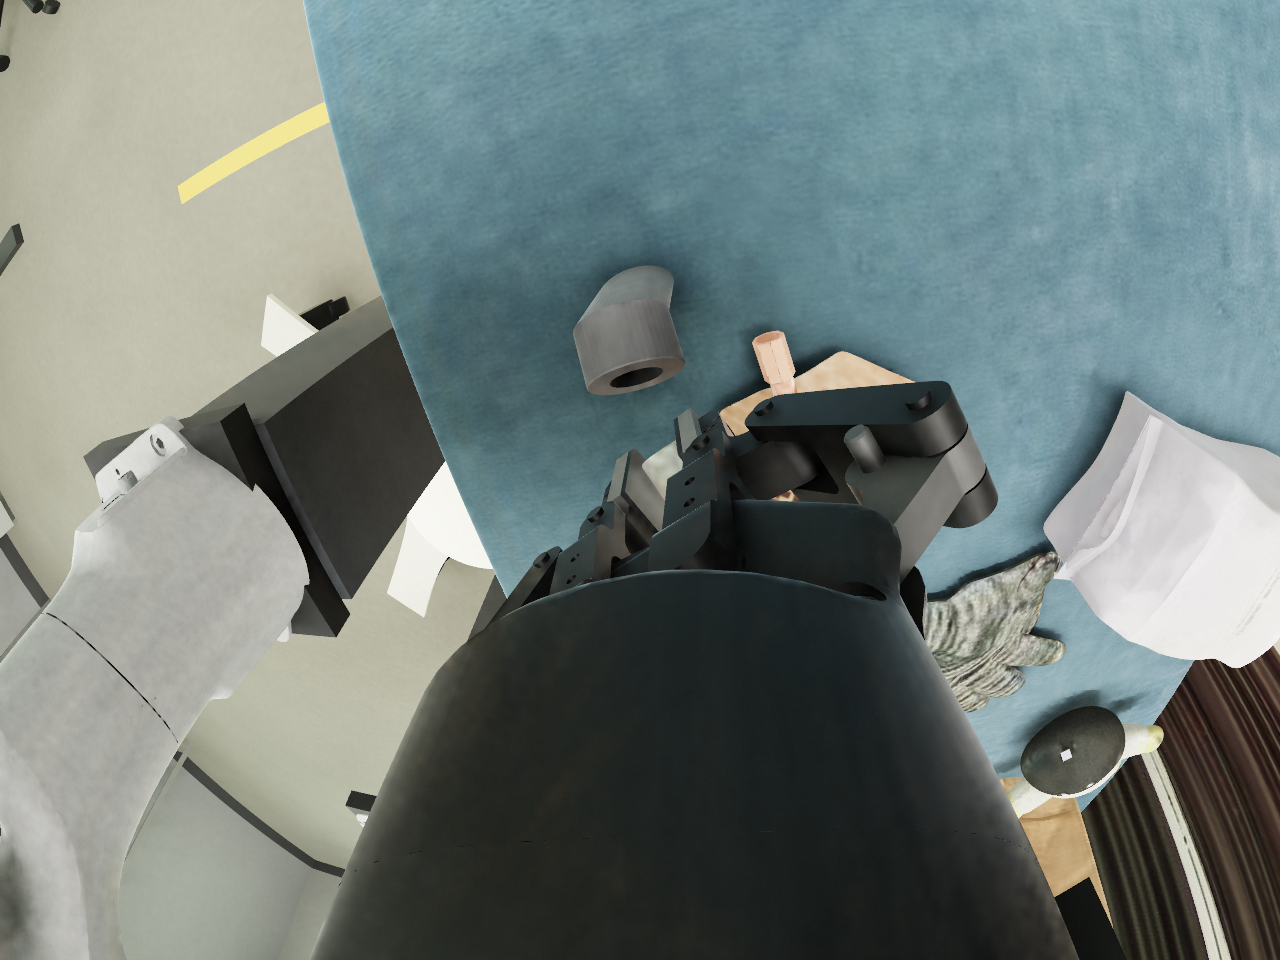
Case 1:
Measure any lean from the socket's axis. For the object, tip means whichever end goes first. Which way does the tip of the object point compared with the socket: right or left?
Left
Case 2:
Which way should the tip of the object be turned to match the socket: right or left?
Right
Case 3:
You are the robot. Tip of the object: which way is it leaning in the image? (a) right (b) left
b
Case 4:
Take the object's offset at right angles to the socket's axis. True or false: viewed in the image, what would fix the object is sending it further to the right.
False
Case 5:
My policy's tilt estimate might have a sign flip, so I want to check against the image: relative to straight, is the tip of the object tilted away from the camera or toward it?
The tip is tilted toward the camera.
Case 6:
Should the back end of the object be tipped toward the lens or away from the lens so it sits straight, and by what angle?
Toward the lens, 4°
